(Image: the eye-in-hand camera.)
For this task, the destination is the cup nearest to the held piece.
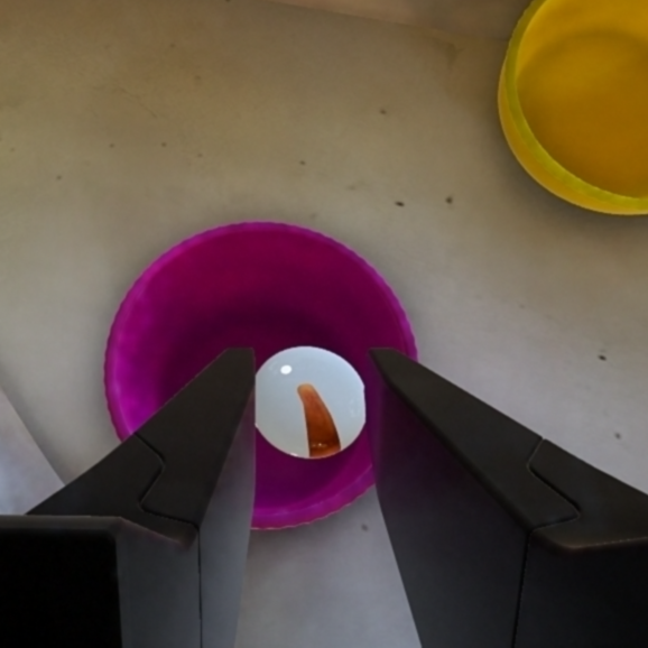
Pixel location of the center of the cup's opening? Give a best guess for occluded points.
(259, 357)

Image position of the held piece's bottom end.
(307, 409)

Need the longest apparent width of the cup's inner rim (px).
293 px

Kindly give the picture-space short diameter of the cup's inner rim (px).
283 px

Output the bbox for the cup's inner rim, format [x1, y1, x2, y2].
[116, 228, 407, 514]

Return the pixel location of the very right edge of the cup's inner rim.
(408, 374)

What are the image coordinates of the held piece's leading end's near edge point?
(303, 461)

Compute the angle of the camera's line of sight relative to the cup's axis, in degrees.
18 deg

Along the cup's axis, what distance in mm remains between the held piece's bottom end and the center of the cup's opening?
17 mm

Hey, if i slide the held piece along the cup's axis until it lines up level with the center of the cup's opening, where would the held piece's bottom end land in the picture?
(301, 434)

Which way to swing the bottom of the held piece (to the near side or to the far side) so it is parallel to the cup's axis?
far side

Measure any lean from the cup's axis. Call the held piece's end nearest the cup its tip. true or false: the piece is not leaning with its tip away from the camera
true

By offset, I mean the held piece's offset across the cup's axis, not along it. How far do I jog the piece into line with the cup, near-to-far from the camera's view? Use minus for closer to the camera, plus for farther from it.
+13 mm

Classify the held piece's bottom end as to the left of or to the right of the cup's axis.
right

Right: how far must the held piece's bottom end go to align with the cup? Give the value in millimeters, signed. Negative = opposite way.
-9
